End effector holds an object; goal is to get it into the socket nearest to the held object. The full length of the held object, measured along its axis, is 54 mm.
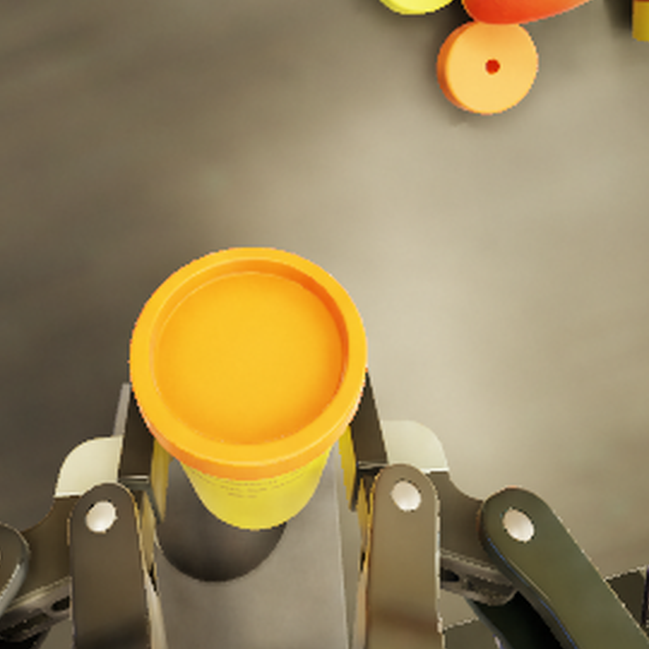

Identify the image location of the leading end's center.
(256, 450)

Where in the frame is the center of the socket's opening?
(219, 490)

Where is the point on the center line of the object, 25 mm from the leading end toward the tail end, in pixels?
(253, 405)

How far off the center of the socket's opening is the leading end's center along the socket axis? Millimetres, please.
18.8 mm

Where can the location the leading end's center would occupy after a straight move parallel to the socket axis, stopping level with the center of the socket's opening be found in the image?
(257, 473)

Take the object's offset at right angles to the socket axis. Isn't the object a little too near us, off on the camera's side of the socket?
No

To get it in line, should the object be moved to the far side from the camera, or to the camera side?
To the camera side, 2.9 mm.

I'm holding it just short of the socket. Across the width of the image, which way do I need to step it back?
To the left.

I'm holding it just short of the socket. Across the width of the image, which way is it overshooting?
To the right.

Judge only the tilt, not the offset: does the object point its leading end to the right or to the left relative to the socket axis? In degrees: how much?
0 deg

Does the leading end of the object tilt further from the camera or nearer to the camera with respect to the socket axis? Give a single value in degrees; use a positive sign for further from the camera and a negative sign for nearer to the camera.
-5

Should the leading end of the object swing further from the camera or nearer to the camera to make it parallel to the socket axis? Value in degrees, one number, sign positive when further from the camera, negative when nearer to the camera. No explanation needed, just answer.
+5
